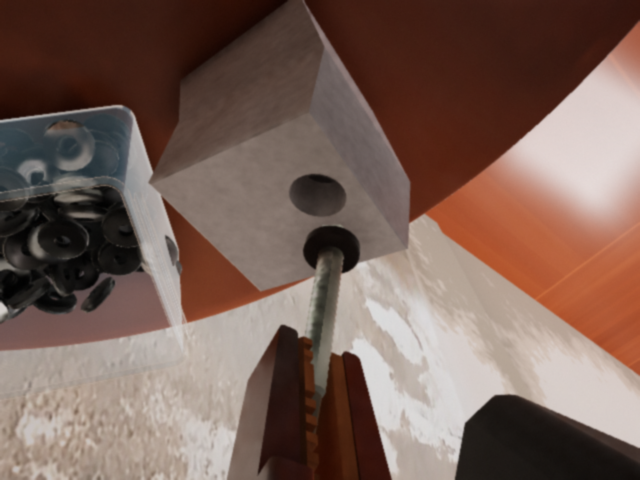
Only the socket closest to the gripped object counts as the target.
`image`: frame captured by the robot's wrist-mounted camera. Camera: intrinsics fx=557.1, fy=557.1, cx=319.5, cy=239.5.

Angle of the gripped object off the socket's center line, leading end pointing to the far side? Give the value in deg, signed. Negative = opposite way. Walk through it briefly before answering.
If it were straight, the gripped object would be seen about 48° from end-on
It's seen about 42° from end-on
Its back end leans 48 - 42 = 6° to the near side, so its leading end points to the far side
Final answer: 6

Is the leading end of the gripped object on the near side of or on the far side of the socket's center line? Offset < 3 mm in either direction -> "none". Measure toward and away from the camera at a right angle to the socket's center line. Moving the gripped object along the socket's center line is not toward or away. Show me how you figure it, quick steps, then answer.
Leading end at [333, 236], socket at [317, 196]
Gap along the axis ≈ 11.5 mm
Pushed straight in, it lands at [338, 204]
Its miss has a component of 4.8 px to the far side
Scale that way ≈ 2.72 px/mm
Offset = 4.8 / 2.72 = 1.8 mm
Final answer: none
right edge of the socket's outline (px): [346, 201]
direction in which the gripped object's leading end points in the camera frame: [0.12, -0.67, 0.73]
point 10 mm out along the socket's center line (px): [312, 223]
